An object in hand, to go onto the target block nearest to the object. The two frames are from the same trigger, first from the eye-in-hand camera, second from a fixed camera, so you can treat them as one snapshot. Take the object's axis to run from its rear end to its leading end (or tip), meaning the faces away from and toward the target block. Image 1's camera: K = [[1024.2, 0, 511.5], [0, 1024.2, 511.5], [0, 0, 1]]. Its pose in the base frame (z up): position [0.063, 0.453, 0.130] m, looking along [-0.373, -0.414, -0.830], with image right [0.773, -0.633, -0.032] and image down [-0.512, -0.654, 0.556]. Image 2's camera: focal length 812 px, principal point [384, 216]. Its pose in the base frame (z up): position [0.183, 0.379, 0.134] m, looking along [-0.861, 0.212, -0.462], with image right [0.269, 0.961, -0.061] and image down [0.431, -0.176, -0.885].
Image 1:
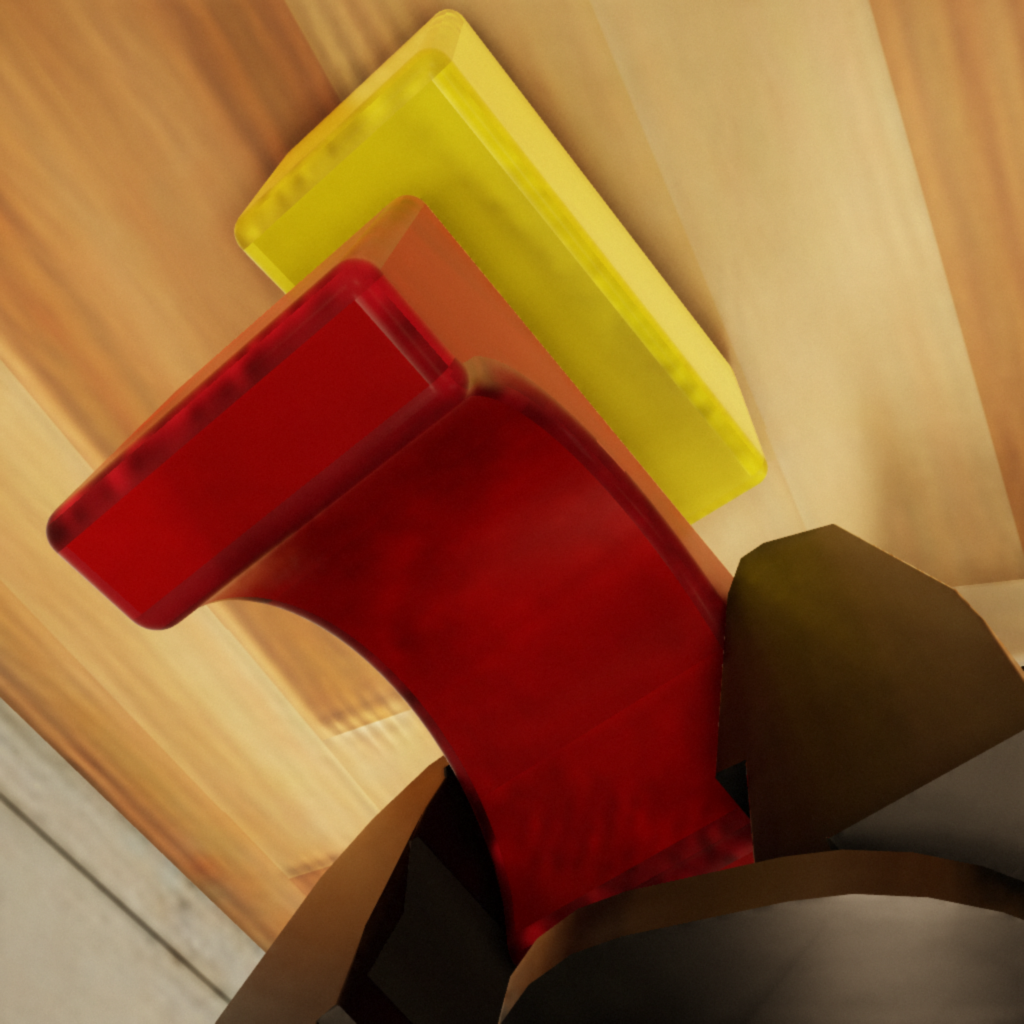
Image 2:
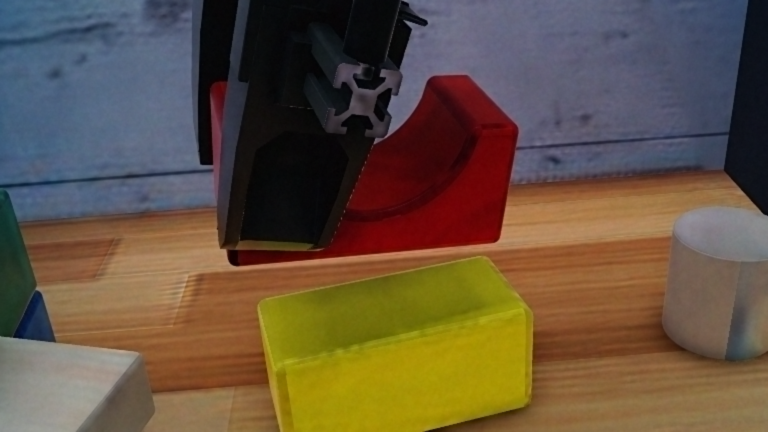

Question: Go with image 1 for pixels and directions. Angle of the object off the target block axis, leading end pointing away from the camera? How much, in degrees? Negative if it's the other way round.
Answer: 9
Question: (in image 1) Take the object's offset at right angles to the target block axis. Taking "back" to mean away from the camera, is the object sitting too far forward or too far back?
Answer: too far back
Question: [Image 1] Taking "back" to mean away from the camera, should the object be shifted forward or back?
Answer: forward
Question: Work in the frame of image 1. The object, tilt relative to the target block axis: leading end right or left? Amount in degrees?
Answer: Right, 1°
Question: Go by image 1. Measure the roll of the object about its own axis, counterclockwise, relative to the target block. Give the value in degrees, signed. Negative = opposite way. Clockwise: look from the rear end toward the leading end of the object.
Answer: 0
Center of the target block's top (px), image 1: [516, 366]
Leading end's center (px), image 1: [503, 533]
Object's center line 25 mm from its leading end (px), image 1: [488, 683]
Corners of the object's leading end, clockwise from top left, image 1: [171, 395], [412, 182], [805, 659], [572, 800]
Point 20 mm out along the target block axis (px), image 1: [510, 462]
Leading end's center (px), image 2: [354, 221]
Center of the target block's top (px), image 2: [391, 303]
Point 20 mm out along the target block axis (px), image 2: [386, 228]
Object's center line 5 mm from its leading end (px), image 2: [356, 202]
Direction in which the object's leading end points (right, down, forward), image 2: [-0.08, 0.86, 0.51]
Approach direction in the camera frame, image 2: [0.06, 0.89, 0.46]
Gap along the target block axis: 0.020 m
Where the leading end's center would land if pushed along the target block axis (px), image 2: [361, 296]
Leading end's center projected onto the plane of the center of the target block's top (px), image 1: [510, 431]
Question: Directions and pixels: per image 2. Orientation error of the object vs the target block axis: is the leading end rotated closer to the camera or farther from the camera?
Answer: Farther
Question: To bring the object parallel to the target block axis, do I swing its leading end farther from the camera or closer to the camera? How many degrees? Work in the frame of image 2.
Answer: Closer, 4°
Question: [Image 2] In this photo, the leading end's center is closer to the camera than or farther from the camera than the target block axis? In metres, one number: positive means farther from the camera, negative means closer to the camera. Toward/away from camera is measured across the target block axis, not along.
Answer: 0.004
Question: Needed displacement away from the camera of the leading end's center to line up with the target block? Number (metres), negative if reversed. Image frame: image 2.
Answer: -0.004
